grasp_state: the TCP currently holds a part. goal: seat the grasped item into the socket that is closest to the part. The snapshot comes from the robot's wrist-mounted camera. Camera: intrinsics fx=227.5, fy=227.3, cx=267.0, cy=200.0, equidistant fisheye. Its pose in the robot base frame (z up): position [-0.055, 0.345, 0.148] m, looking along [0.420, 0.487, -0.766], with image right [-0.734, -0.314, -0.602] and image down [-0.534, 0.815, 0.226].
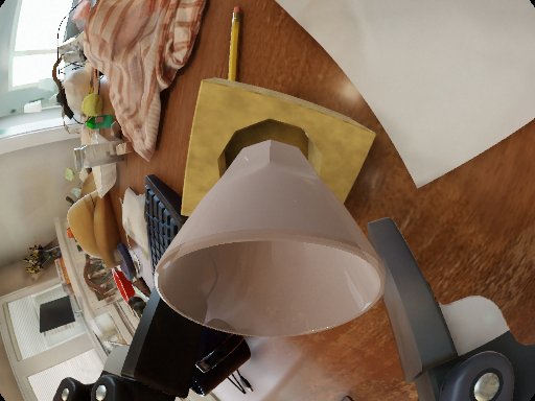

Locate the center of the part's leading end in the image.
(271, 176)
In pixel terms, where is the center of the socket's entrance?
(270, 171)
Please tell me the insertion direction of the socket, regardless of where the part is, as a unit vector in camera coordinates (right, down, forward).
[-0.07, -0.53, 0.84]
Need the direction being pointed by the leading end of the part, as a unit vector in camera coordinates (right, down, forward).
[0.01, -0.65, 0.76]
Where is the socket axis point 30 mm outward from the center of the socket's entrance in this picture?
(277, 209)
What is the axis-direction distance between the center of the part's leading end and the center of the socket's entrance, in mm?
5.6 mm
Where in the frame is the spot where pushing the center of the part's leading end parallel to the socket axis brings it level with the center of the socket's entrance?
(270, 171)
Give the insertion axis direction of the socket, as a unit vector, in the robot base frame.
[0.69, 0.00, -0.72]
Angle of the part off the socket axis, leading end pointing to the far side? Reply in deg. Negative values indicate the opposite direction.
-7
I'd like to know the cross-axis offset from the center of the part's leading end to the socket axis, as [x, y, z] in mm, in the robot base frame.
[-0.2, 0.1, -0.2]
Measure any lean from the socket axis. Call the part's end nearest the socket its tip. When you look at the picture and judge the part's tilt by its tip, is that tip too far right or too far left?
The tip is too far right.
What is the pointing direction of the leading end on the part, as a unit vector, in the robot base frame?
[0.66, -0.16, -0.74]
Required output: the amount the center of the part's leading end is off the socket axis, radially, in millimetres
0.3 mm
